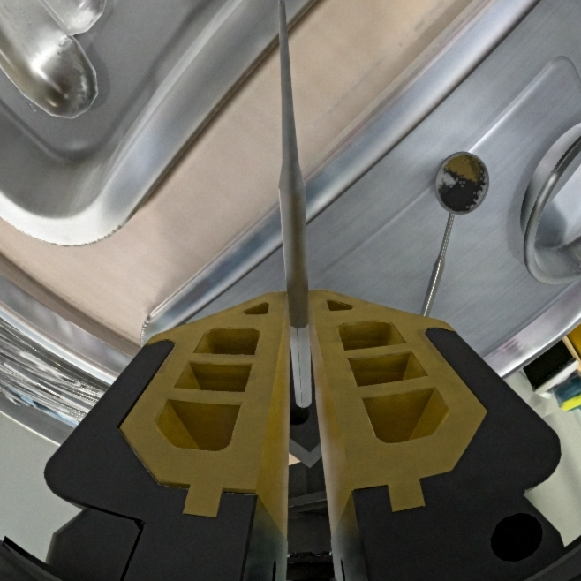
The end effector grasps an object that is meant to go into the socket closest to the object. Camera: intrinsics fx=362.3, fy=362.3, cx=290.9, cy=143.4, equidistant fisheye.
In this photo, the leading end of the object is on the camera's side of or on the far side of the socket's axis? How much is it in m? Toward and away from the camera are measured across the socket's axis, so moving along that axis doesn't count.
Camera's side, 0.0017 m
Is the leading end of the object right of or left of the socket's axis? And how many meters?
Right, 0.0031 m
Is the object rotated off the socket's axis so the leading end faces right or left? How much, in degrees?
Right, 1°
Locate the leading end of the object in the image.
[303, 401]
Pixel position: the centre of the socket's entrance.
[295, 413]
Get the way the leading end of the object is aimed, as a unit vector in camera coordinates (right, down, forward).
[0.05, 0.92, 0.38]
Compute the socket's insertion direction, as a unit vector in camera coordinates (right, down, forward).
[0.04, 0.93, 0.37]
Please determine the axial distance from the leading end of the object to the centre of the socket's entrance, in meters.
0.0136 m
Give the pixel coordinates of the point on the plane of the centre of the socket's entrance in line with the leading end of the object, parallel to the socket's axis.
[304, 416]
